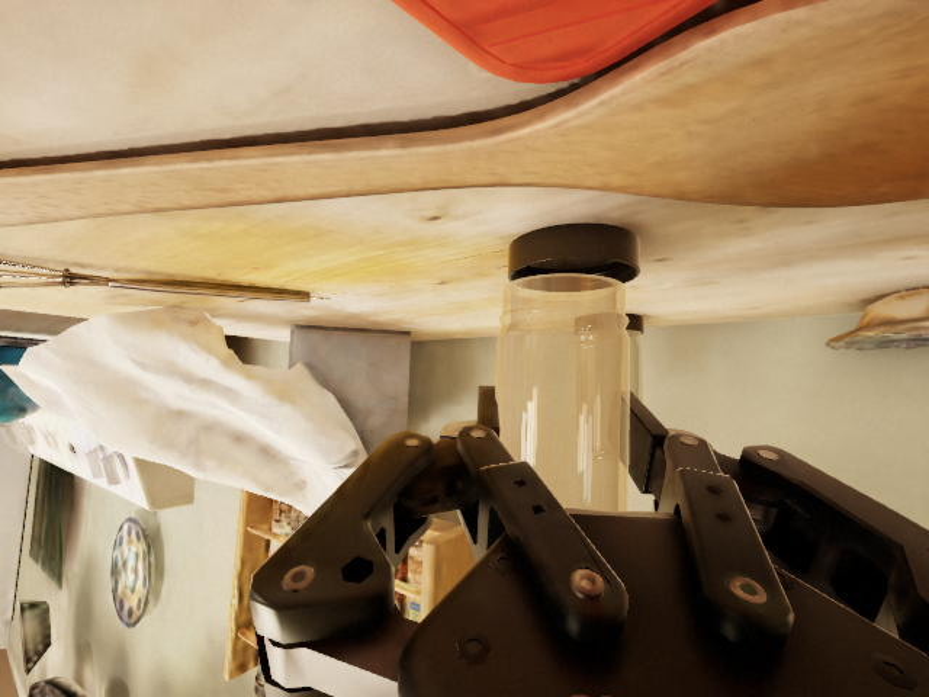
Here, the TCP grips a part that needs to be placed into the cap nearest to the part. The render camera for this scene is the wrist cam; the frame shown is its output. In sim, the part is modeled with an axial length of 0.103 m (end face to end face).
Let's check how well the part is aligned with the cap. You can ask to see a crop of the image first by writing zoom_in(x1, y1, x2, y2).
zoom_in(310, 200, 710, 600)
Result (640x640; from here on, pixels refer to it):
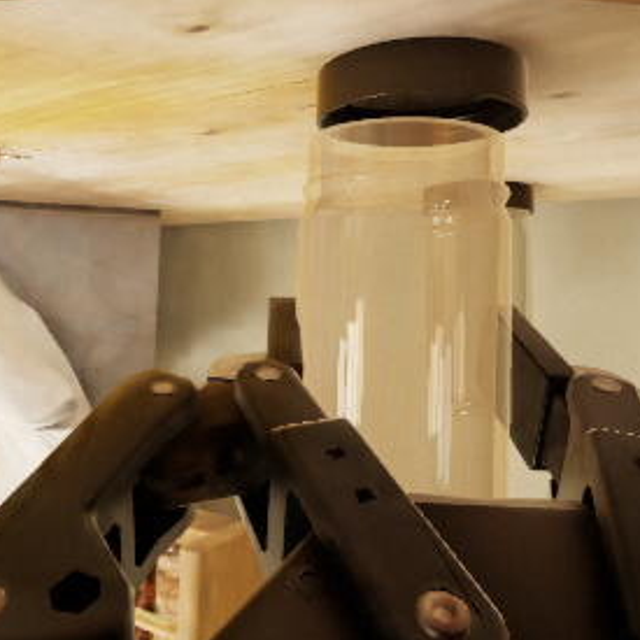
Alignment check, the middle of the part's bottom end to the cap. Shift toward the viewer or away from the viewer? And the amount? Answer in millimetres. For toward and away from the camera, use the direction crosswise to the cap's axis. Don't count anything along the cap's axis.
away, 4.5 mm
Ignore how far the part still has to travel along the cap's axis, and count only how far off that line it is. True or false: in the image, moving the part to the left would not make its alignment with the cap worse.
False
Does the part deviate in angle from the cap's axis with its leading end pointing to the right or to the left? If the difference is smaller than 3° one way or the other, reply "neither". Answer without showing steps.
neither
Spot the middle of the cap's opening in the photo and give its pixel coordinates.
(418, 123)
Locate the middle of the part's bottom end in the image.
(403, 143)
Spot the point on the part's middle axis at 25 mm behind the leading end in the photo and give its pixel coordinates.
(401, 248)
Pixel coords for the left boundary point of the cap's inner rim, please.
(320, 127)
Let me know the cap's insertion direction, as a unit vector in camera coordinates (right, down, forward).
[0.02, -1.00, 0.10]
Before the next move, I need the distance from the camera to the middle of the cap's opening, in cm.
16.6 cm
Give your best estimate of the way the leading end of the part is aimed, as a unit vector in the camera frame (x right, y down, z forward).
[0.05, -0.99, 0.09]
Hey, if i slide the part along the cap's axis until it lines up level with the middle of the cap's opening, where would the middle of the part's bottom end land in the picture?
(403, 119)
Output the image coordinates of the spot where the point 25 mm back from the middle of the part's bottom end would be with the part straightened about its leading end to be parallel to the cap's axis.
(403, 248)
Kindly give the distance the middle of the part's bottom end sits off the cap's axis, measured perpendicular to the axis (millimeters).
5.6 mm
